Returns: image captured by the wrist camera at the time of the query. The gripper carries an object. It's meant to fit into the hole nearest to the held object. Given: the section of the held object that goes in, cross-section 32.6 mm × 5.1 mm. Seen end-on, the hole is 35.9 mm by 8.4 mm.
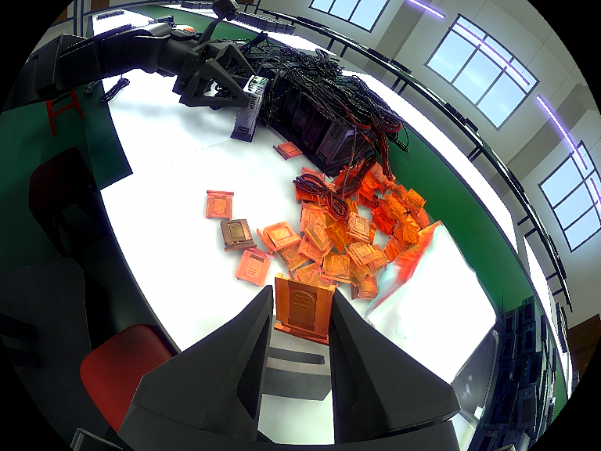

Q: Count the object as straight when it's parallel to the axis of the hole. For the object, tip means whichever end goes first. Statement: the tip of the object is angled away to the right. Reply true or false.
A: true
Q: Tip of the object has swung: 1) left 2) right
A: 2
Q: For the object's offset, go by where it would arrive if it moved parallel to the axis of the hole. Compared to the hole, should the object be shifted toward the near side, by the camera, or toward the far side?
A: Toward the near side, 2.2 mm.
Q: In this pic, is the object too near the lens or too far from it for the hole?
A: Too far
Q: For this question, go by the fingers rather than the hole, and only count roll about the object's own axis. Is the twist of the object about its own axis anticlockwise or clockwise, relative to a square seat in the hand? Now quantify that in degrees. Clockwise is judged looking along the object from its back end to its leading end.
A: 22° clockwise
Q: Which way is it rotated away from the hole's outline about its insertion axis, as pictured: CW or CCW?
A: CW
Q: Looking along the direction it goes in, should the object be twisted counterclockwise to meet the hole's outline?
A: Yes.
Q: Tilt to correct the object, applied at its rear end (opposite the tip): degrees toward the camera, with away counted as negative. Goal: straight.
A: -4°
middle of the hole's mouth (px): (295, 356)
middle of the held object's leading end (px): (302, 335)
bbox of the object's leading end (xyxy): [273, 324, 331, 346]
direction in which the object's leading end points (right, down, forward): [-0.02, 0.95, 0.30]
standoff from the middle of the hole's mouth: 1.64 cm
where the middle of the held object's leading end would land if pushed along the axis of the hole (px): (295, 353)
